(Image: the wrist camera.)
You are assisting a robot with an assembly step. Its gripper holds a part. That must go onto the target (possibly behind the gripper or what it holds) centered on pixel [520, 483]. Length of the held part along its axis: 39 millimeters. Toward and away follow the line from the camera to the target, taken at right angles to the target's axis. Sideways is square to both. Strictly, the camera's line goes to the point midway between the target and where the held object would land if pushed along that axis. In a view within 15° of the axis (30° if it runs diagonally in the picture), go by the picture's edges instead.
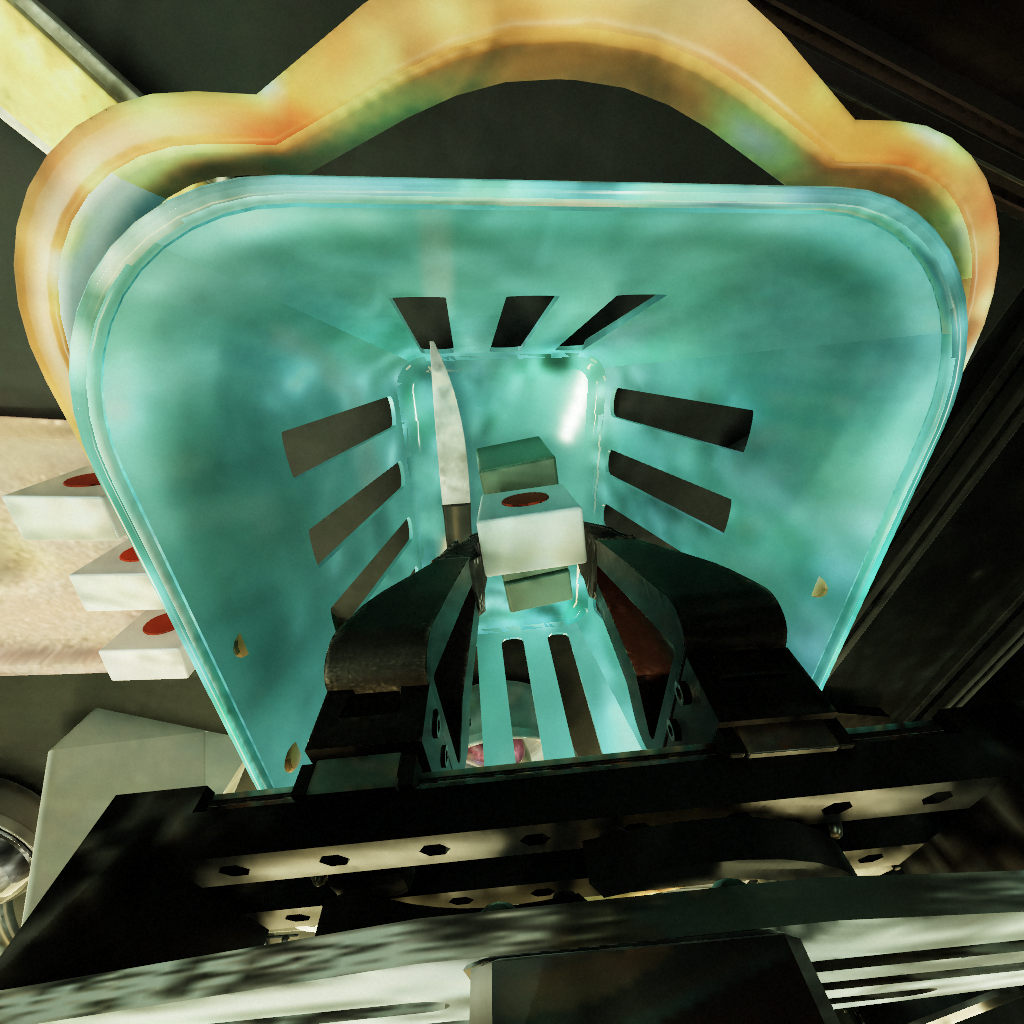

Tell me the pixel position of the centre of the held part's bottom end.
(525, 511)

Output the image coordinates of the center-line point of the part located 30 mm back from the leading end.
(530, 534)

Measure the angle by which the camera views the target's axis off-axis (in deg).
22°

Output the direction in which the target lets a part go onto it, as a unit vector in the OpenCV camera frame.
[-0.13, -0.42, 0.90]

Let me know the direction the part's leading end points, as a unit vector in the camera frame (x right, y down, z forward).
[-0.03, -0.27, 0.96]

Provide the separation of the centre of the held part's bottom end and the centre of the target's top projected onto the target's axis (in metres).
0.0166 m

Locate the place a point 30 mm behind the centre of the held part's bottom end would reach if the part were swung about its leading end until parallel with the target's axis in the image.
(538, 546)

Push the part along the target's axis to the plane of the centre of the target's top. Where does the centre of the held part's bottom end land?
(519, 496)

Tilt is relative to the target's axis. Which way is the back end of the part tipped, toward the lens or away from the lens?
Toward the lens

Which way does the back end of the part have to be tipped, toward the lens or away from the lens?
Away from the lens

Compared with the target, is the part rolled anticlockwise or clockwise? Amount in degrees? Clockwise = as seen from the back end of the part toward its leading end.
clockwise, 3°

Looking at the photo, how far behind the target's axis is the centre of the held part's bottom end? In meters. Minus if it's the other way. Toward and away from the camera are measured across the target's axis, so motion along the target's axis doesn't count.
0.0060

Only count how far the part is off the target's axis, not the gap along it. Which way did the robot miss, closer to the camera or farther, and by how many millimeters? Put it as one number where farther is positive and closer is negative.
+6.0 mm

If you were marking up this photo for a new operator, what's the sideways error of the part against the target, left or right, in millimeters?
Left, 2.8 mm

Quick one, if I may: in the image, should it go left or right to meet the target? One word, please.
right

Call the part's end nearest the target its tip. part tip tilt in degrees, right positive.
2

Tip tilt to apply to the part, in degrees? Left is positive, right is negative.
+2°
